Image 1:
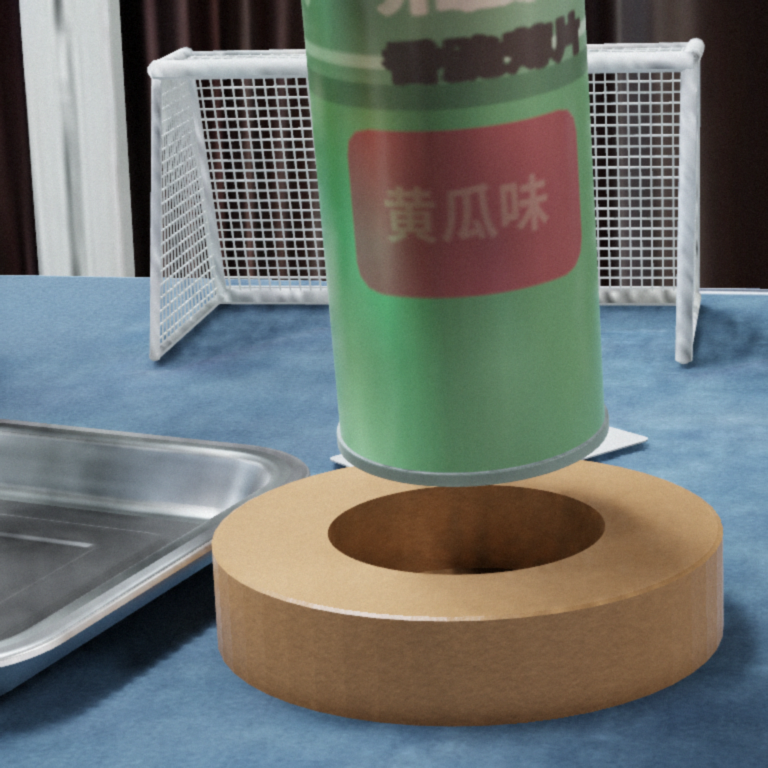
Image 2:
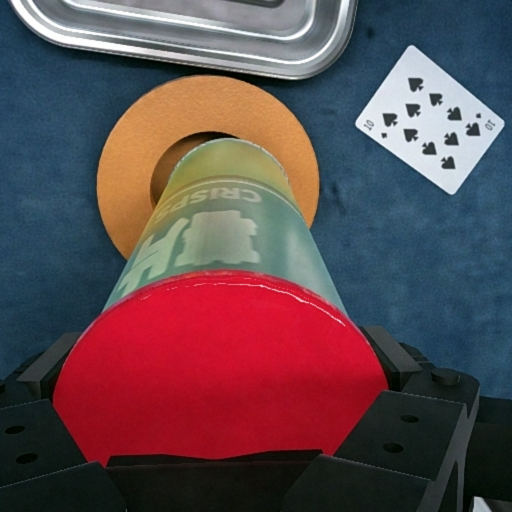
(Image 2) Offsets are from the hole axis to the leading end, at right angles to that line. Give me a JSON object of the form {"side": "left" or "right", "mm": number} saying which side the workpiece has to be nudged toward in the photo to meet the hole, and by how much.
{"side": "left", "mm": 7.9}
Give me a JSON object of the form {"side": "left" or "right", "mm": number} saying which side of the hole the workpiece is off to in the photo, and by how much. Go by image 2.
{"side": "right", "mm": 7.9}
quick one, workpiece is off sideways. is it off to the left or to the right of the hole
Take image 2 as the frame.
to the right
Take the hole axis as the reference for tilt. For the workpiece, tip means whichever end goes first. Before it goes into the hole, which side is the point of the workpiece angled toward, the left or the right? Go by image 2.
It's angled toward the right.
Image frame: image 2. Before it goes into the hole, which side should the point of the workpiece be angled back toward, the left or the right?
It should be angled back toward the left.
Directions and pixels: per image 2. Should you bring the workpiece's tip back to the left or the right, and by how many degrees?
The left, 6°
